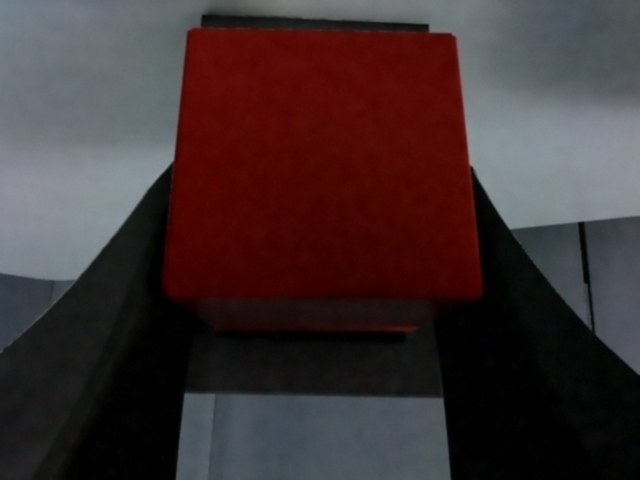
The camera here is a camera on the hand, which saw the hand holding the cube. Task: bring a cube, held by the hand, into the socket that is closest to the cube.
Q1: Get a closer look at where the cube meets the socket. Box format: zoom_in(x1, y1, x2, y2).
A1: zoom_in(150, 70, 460, 380)
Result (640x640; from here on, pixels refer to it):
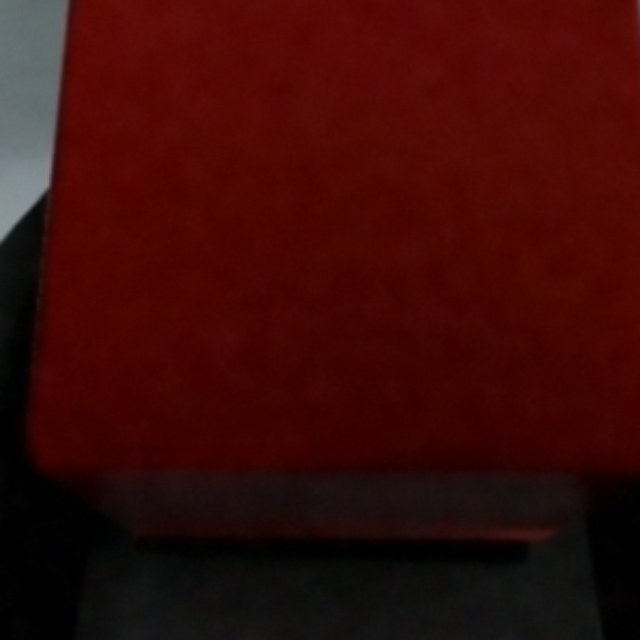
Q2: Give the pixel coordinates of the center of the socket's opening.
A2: [336, 365]
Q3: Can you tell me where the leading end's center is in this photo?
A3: [342, 344]
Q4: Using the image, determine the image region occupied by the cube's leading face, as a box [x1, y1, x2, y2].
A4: [135, 167, 546, 540]
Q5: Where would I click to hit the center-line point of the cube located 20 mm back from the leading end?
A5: [345, 288]
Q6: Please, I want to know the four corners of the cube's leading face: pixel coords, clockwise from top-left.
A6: [159, 167], [524, 171], [546, 540], [135, 540]
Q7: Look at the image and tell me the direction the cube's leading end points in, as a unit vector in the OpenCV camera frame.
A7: [-0.03, 0.30, 0.95]
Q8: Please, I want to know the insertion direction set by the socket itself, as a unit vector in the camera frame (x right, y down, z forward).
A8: [-0.03, 0.24, 0.97]
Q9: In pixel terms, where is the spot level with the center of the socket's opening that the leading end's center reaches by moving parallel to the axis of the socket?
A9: [340, 359]
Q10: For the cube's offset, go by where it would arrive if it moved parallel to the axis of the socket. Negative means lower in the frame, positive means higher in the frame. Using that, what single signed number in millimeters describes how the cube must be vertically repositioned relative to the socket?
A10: -1 mm
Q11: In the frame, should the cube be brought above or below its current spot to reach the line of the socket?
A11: Below
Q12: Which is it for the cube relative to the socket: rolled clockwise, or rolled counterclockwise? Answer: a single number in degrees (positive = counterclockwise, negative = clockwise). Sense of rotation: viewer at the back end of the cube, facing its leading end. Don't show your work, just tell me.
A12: 1
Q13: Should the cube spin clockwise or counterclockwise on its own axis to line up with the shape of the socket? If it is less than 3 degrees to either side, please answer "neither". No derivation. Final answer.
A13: neither
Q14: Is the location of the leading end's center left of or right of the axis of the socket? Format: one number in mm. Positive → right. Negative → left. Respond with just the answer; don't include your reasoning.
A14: 1
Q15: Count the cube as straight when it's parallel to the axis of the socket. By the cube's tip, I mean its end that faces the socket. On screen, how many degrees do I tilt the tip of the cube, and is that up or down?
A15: 4°, up
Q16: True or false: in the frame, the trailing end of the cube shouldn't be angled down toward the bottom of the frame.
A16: False
